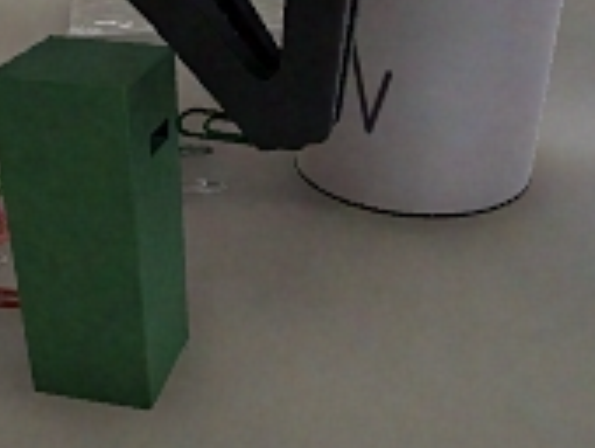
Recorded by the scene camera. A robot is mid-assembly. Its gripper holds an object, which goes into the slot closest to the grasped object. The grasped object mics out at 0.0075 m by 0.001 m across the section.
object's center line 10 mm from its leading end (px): (224, 126)
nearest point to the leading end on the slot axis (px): (172, 138)
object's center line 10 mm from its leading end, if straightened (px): (225, 125)
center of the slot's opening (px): (159, 136)
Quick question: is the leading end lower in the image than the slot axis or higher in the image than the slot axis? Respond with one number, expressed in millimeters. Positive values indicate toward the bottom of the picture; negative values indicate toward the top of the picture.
-4
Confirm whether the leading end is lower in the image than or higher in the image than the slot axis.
higher
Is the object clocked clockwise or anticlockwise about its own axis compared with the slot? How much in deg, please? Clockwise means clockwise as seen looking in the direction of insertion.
Hard to tell from this view: somewhere between 7.0 deg clockwise and 36.0 deg anticlockwise. A closer look or another angle would help.
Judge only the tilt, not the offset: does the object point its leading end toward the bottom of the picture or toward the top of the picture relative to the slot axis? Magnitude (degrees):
1.7 deg up
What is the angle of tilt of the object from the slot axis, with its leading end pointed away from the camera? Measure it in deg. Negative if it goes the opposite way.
2.0
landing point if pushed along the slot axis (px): (164, 118)
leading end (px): (176, 120)
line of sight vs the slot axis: 70.4 deg
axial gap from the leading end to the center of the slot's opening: 3 mm
